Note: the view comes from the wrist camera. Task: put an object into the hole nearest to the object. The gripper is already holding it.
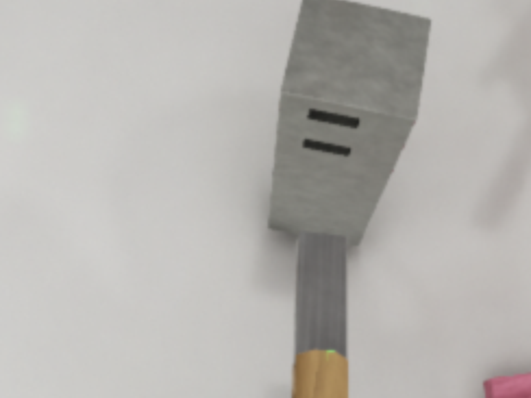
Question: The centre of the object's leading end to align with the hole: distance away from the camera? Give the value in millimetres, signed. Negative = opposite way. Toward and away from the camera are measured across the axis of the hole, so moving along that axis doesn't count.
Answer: 1

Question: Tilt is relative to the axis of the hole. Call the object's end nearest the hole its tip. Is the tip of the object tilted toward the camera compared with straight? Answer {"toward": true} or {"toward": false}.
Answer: {"toward": false}

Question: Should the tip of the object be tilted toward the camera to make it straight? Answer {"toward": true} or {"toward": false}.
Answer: {"toward": true}

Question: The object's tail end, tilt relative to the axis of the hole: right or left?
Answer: right

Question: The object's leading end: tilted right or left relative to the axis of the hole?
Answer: left

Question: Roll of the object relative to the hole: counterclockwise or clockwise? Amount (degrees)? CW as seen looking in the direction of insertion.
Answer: 4° clockwise
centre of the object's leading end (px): [322, 237]
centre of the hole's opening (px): [333, 118]
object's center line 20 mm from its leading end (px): [320, 323]
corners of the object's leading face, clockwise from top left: [299, 230], [347, 235], [343, 244], [296, 239]
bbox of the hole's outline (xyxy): [307, 108, 360, 128]
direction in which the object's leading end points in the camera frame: [0.01, -0.92, 0.38]
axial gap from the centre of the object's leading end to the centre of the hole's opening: 28 mm
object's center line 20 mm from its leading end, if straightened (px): [304, 329]
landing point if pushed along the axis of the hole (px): [344, 119]
